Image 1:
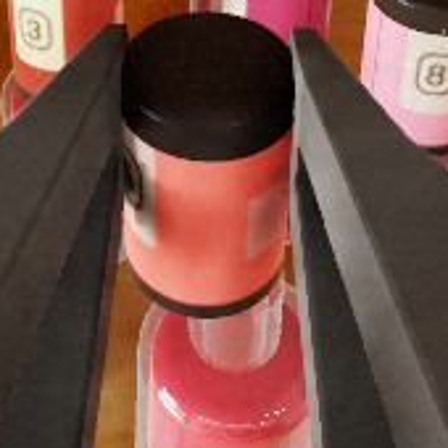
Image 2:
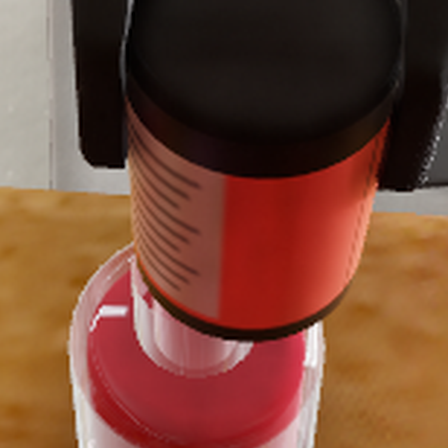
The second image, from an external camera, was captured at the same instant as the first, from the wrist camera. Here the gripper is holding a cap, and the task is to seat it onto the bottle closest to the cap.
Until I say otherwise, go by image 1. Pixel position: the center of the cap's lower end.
(204, 247)
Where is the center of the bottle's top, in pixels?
(237, 274)
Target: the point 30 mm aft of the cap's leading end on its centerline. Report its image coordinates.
(207, 72)
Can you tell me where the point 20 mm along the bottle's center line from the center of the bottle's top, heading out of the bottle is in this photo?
(242, 165)
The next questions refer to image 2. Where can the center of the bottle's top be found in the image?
(196, 266)
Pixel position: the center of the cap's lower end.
(246, 241)
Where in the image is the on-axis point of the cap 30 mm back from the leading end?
(262, 35)
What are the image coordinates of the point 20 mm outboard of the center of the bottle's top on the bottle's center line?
(198, 150)
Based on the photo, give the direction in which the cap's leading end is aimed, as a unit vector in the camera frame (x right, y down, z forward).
[0.02, 0.60, 0.80]
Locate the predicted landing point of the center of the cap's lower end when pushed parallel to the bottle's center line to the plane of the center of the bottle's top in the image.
(244, 268)
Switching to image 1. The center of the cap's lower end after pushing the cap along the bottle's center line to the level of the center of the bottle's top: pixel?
(203, 273)
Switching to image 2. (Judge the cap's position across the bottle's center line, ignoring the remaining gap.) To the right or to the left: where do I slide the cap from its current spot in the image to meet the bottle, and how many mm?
To the left, 4.7 mm
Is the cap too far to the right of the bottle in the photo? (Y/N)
Y
